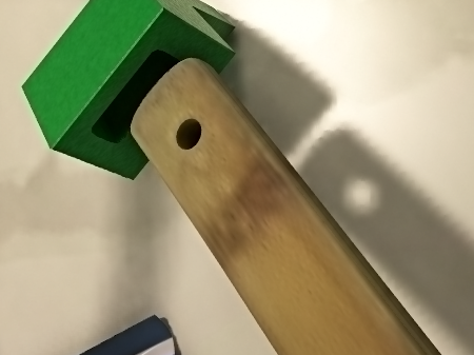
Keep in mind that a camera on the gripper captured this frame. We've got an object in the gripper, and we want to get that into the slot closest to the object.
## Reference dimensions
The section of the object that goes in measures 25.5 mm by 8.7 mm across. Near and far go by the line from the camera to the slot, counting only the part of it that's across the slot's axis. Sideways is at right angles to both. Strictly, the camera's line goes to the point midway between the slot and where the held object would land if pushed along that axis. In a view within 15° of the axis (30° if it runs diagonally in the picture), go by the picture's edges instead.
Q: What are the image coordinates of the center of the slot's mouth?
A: [137, 97]
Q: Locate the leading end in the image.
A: [162, 89]
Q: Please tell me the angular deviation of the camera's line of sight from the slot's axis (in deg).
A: 42 degrees
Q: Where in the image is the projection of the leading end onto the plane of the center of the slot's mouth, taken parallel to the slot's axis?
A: [158, 83]
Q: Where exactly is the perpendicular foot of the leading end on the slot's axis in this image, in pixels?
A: [141, 103]
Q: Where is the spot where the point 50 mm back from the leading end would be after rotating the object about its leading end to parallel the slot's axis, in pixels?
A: [263, 227]
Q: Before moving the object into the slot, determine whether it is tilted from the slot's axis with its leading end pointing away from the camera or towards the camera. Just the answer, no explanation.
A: Towards
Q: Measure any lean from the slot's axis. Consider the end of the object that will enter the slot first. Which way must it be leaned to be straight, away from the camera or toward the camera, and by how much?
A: Away from the camera, 6°
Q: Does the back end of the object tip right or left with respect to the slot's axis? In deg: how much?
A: 0 degrees
